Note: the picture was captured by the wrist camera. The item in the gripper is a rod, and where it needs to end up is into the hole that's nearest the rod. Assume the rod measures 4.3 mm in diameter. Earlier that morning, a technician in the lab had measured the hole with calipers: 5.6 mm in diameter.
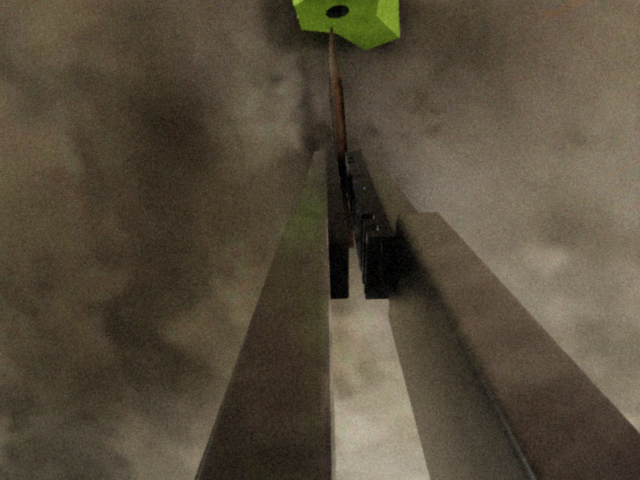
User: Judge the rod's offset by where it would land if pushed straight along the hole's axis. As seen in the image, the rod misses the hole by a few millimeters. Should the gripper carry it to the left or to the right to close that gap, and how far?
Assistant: To the right, 2 mm

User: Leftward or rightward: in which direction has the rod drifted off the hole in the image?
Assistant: Leftward

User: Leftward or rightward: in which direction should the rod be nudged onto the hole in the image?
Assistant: Rightward

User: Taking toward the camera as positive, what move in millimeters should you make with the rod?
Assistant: 2 mm
